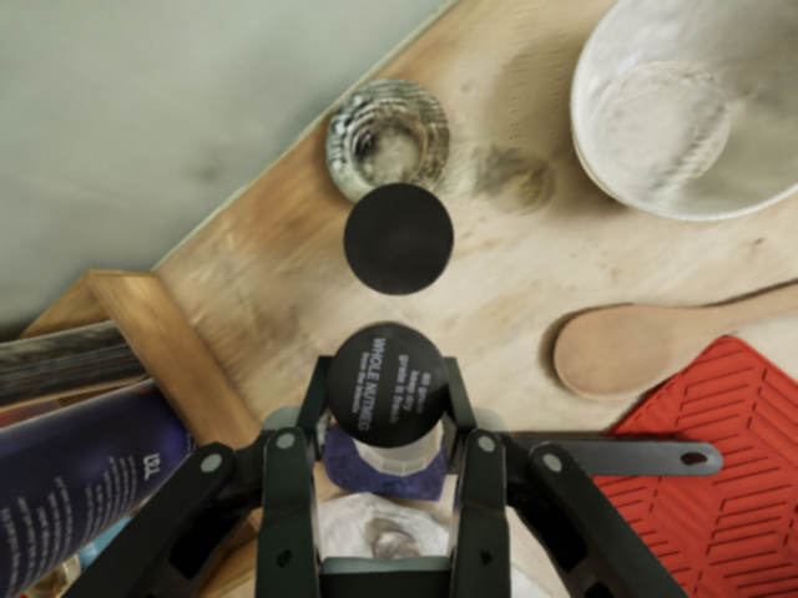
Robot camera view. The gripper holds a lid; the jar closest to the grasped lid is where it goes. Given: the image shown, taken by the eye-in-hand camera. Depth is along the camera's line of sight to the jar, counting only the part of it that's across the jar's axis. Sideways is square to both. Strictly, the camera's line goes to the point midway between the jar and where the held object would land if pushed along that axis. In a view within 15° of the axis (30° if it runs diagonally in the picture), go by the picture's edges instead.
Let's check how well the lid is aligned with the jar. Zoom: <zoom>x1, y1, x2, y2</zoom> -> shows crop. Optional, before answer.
<zoom>210, 210, 560, 560</zoom>
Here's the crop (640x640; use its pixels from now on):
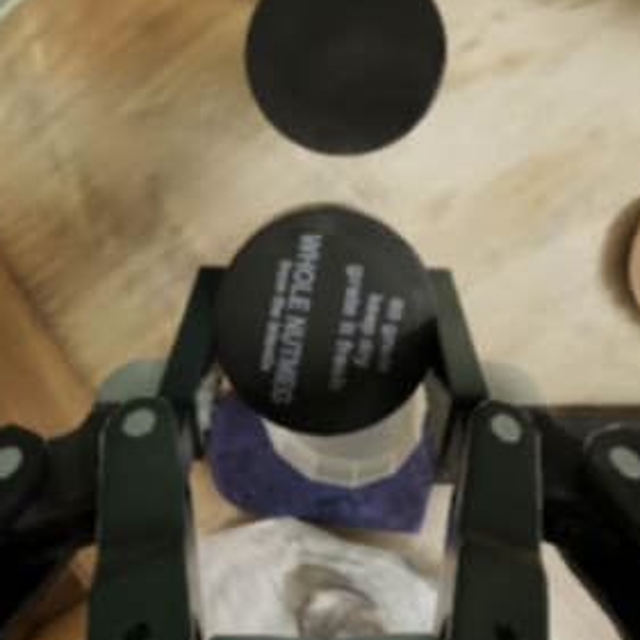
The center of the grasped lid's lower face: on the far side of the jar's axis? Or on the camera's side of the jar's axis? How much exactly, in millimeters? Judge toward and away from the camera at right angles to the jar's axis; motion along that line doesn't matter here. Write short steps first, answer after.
Leading end at (325, 305), jar at (340, 407)
Gap along the axis ≈ 8.6 mm
Pushed straight on, it lands at (331, 294)
Its miss has a component of 99.8 px towards the camera
Scale that way ≈ 3.67 px/mm
Offset = 99.8 / 3.67 = 27.2 mm
Answer: 27.2 mm to the camera's side
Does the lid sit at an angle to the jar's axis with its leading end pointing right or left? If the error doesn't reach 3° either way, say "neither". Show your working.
Leading end at (325, 305)
10 mm back along its center line: (326, 318)
If it were straight, that would be at (317, 320)
The difference has a component of 8.1 px right
At about 4.45 px/mm, that's 8.1 / 4.45 = 1.8 mm
Its back end leans asin(1.8 / 10) = 10° that way, so its leading end points left
Answer: Left
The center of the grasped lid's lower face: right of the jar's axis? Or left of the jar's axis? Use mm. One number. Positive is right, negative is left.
-12.8
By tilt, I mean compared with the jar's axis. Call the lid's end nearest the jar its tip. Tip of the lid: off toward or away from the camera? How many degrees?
Away, 6°
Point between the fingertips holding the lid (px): (325, 287)
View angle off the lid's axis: 17°
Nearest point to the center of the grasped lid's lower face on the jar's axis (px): (335, 425)
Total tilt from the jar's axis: 12°
